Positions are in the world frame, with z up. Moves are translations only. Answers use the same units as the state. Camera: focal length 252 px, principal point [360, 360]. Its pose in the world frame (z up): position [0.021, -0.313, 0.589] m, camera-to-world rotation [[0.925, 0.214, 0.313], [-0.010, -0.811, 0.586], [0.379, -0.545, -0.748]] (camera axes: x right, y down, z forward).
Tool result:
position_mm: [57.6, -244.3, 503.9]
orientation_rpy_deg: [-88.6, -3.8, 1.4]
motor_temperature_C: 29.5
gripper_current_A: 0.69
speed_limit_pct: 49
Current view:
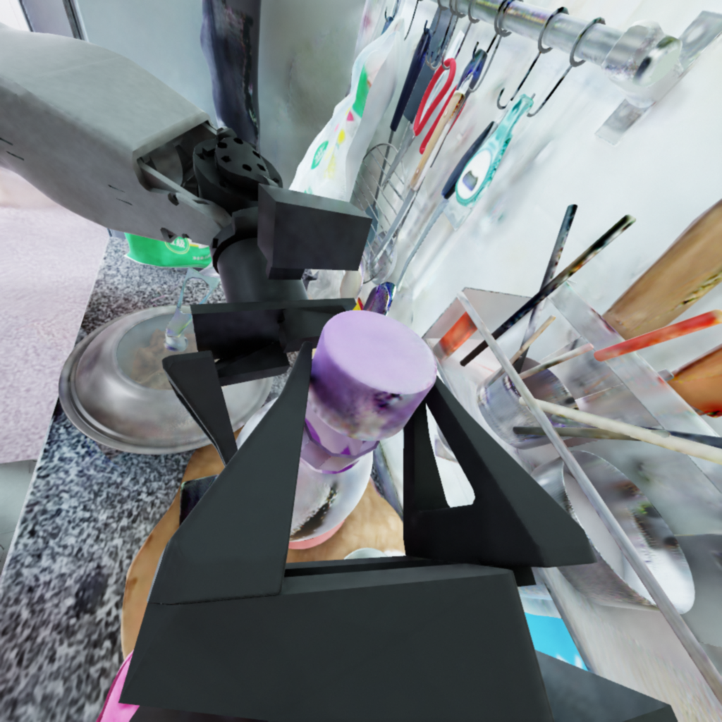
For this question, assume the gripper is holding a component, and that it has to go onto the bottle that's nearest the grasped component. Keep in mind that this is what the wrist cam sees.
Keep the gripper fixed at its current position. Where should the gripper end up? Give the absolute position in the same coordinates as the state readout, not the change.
[57.6, -244.3, 503.9]
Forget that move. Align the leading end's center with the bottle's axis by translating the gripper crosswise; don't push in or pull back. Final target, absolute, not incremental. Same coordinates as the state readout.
[55.3, -249.8, 503.9]
